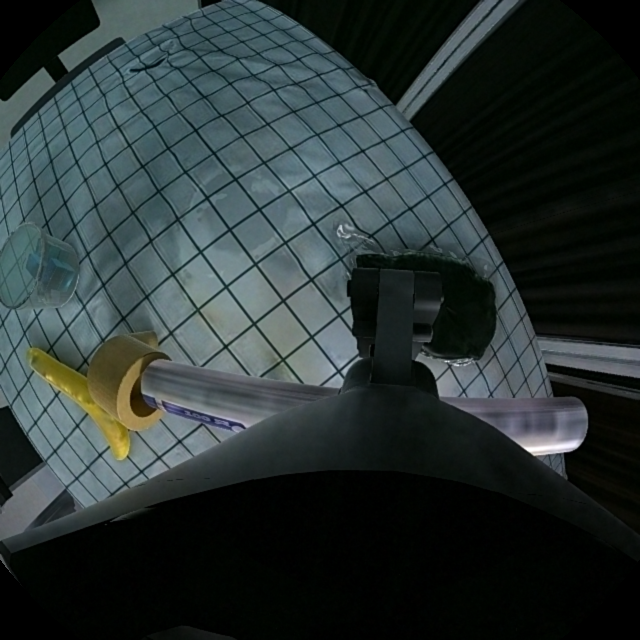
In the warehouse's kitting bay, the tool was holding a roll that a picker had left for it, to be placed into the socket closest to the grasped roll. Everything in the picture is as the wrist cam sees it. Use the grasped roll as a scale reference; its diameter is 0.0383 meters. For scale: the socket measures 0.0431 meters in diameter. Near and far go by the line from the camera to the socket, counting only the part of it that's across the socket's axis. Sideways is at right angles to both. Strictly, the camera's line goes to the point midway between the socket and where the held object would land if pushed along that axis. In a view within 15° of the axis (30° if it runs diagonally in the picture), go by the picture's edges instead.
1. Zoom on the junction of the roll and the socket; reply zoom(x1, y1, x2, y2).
zoom(90, 270, 340, 520)
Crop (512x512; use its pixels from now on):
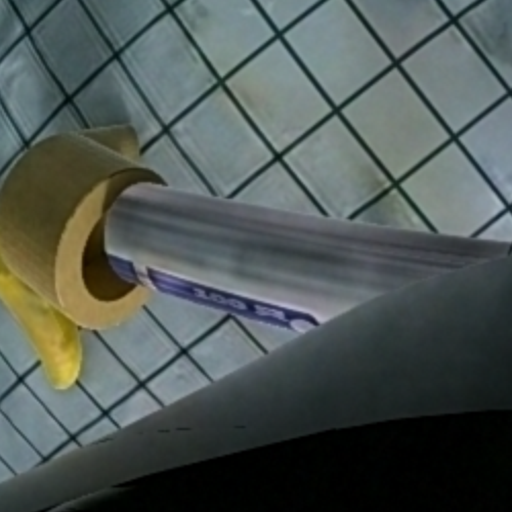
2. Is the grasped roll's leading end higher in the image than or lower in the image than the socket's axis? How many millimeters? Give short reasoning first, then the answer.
Leading end at (136, 231), socket at (121, 251)
Gap along the axis ≈ 3.9 mm
Pushed straight in, it lands at (129, 227)
Its miss has a component of 24.8 px up in the image
Scale that way ≈ 2.53 px/mm
Offset = 24.8 / 2.53 = 9.8 mm
Answer: Higher, 9.8 mm
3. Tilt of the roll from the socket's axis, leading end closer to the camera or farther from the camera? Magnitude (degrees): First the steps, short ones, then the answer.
If it were straight, the roll would be seen about 52° from end-on
It's seen about 46° from end-on
Its tail end leans 52 - 46 = 6° closer to the camera, so its leading end points farther from the camera
Answer: Farther, 6 degrees
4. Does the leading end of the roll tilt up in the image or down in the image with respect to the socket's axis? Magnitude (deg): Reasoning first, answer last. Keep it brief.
Leading end at (136, 231)
50 mm back along its center line: (239, 258)
If it were straight, that would be at (239, 286)
The difference has a component of 24.2 px up in the image
At about 2.88 px/mm, that's 24.2 / 2.88 = 8.4 mm
Its tail end leans asin(8.4 / 50) = 10° that way, so its leading end points down in the image
Answer: Down, 10 degrees
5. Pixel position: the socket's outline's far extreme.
(149, 266)
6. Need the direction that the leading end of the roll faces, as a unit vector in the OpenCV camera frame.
[-0.98, -0.07, 0.21]
